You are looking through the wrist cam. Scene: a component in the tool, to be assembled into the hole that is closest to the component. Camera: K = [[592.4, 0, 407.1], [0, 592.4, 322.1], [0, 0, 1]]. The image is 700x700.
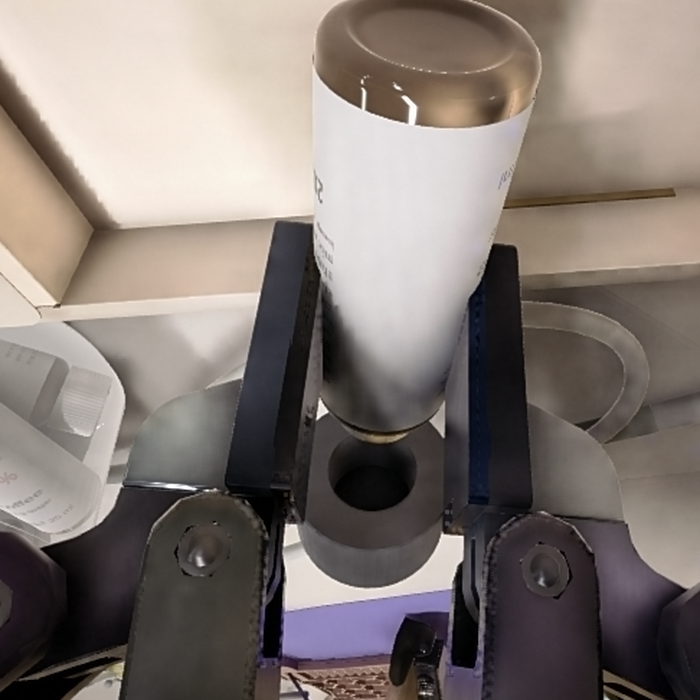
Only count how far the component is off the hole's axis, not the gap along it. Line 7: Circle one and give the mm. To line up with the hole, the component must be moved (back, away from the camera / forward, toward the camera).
Back, away from the camera, 19.2 mm
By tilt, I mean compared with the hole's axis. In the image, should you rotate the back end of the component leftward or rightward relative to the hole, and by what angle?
Leftward, 3°
